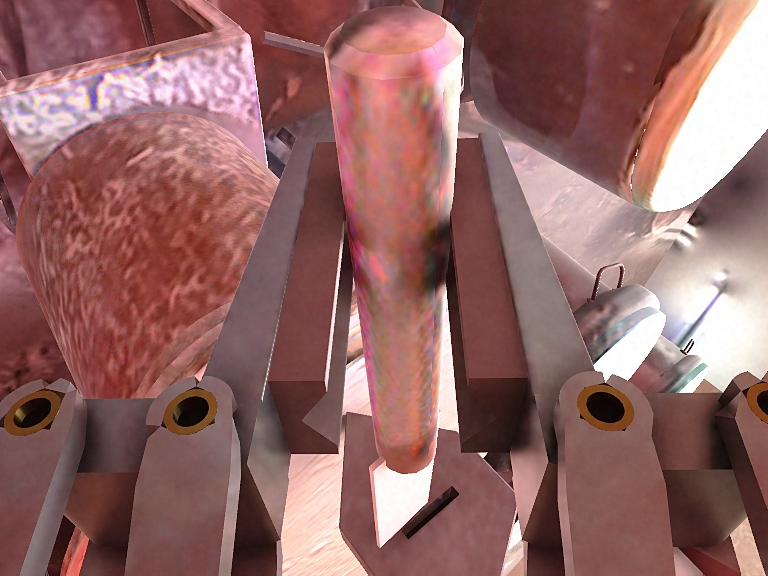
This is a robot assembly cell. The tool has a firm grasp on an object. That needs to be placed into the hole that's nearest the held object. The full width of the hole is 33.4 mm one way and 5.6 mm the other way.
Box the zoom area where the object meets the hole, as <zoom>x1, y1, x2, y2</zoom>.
<zoom>300, 376, 500, 576</zoom>
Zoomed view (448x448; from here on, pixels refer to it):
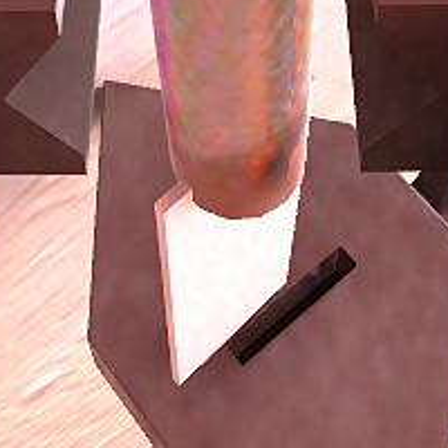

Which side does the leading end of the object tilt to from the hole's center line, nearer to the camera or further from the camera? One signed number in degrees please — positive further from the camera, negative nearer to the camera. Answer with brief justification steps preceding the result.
Leading end at (230, 328)
50 mm back along its center line: (230, 241)
If it were straight, that would be at (229, 237)
The difference has a component of 4.1 px nearer to the camera
At about 5.78 px/mm, that's 4.1 / 5.78 = 0.7 mm
Its back end leans asin(0.7 / 50) = 1° that way, so its leading end points further from the camera
=> 1

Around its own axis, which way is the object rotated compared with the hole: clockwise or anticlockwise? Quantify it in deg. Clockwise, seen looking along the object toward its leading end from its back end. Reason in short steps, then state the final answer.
Across its leading end, its midline runs from (175, 382) to (283, 277)
Matched to the hole, that would run from (172, 378) to (286, 281)
So it's rolled about 3° anticlockwise
=> 3° anticlockwise

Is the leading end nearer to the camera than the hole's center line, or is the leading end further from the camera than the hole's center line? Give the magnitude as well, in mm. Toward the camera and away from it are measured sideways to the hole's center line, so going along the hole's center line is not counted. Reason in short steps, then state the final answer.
Leading end at (230, 328), hole at (292, 303)
Gap along the axis ≈ 13.5 mm
Pushed straight in, it lands at (231, 348)
Its miss has a component of 49.7 px nearer to the camera
Scale that way ≈ 4.85 px/mm
Offset = 49.7 / 4.85 = 10.2 mm
=> 10.2 mm nearer

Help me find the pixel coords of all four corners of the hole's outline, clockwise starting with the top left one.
(225, 344), (340, 245), (358, 264), (242, 366)

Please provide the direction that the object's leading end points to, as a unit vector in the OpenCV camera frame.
[0.03, 0.63, 0.78]

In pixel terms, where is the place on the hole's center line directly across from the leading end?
(295, 282)

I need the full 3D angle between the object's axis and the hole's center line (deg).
1
